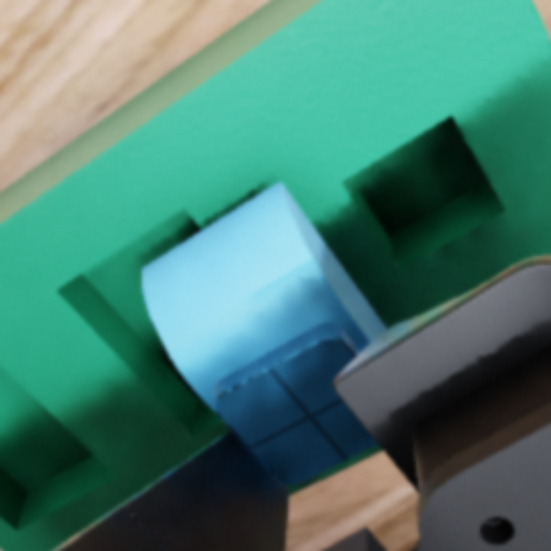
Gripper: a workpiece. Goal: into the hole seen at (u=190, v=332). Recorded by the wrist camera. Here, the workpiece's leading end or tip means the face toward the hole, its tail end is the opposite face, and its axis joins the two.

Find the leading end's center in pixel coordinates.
x=278, y=313

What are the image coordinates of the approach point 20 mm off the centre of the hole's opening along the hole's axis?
x=185, y=390

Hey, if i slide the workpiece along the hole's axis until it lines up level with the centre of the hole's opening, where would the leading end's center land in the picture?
x=276, y=283

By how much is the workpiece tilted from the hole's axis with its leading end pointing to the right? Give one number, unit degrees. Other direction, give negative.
-1

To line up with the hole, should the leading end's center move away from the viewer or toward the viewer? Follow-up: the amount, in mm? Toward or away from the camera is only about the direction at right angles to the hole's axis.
Away, 12.5 mm

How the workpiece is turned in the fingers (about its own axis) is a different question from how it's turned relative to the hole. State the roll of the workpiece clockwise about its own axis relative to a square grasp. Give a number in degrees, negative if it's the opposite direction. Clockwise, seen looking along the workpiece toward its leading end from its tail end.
5
